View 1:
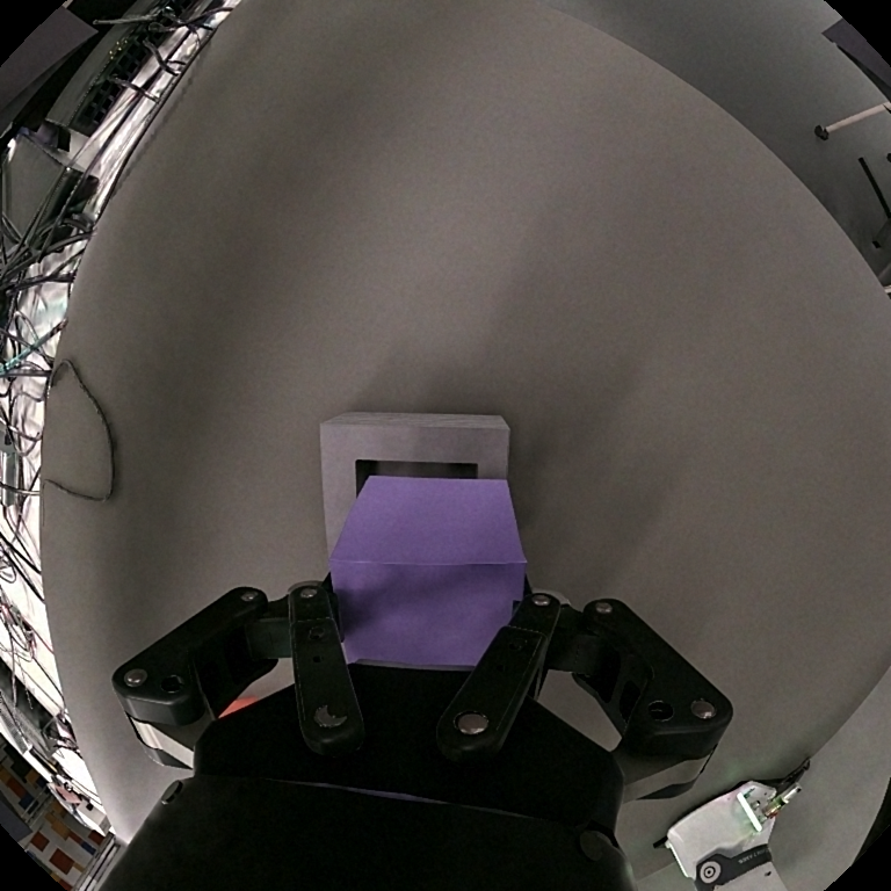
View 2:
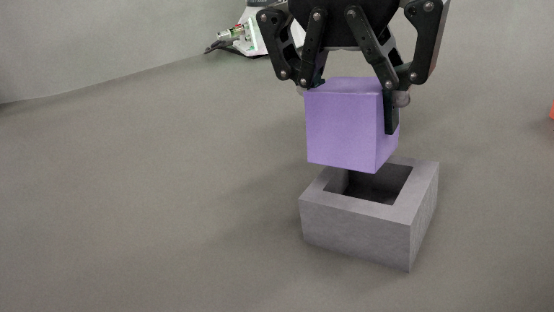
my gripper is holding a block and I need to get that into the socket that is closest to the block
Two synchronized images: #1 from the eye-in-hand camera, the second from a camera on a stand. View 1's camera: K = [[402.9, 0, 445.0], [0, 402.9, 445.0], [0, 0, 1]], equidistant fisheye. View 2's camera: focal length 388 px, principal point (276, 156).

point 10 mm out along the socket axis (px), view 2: (367, 169)
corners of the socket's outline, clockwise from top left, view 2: (347, 156), (413, 166), (392, 205), (320, 190)
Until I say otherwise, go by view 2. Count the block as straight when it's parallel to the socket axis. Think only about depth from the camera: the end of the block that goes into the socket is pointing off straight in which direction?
Toward the camera
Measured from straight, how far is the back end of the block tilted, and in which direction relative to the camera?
6.5°, away from the camera
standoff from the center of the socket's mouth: 22.8 mm
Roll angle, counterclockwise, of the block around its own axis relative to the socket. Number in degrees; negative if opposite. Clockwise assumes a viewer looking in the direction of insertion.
0.2
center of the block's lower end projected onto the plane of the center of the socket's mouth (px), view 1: (440, 517)
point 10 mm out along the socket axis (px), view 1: (413, 525)
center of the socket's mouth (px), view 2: (368, 178)
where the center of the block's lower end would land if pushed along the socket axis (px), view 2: (354, 176)
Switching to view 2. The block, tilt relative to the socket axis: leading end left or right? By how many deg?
left, 2.7°
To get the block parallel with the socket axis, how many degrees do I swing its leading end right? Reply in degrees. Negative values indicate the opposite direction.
2.7
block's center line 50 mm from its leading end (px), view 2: (352, 99)
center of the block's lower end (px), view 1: (438, 535)
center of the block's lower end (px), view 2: (352, 154)
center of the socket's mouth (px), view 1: (416, 518)
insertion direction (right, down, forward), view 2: [0.15, 0.86, 0.49]
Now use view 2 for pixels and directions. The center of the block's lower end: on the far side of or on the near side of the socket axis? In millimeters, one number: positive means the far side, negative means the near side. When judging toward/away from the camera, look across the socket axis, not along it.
3.9
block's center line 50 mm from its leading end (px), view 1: (429, 608)
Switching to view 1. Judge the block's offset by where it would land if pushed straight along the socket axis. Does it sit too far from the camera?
No.
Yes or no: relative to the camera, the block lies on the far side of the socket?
No
